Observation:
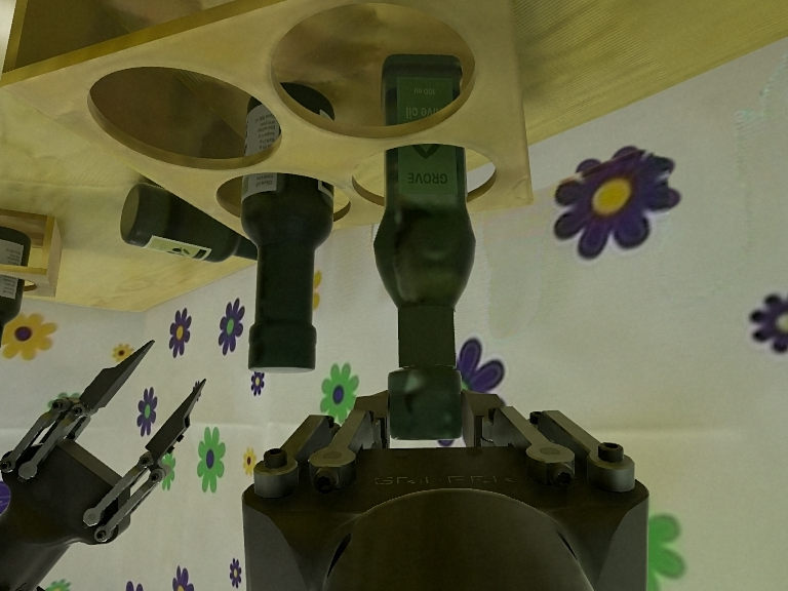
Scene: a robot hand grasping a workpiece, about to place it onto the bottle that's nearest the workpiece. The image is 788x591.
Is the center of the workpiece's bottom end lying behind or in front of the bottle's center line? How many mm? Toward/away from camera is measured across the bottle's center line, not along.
Hard to tell from this view: probably between 15.0 mm in front and 4.0 mm behind. A closer look or another angle would help.
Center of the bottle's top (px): (428, 368)
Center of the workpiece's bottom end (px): (424, 370)
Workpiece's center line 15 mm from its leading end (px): (425, 405)
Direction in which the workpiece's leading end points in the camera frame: [-0.02, -0.97, 0.23]
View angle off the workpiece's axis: 85 deg
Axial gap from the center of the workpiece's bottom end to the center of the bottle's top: 1.2 mm
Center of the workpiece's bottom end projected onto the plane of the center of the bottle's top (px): (424, 367)
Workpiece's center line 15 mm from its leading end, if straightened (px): (425, 405)
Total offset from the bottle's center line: 2.7 mm
